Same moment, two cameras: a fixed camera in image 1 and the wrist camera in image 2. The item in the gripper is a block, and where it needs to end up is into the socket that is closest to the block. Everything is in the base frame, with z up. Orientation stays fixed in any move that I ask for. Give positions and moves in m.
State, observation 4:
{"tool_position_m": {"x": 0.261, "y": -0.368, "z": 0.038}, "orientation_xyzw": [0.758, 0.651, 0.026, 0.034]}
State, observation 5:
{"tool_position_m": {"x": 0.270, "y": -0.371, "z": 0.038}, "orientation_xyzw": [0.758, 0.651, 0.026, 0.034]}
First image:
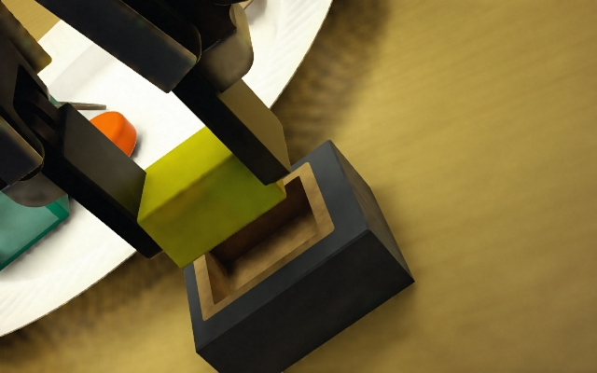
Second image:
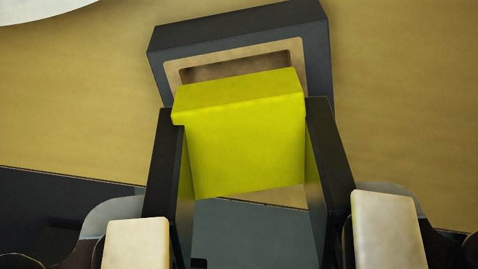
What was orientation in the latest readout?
[0.758, 0.651, 0.026, 0.034]
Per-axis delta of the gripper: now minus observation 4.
{"x": 0.009, "y": -0.003, "z": 0.000}
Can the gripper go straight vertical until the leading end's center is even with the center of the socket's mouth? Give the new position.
{"x": 0.270, "y": -0.371, "z": 0.027}
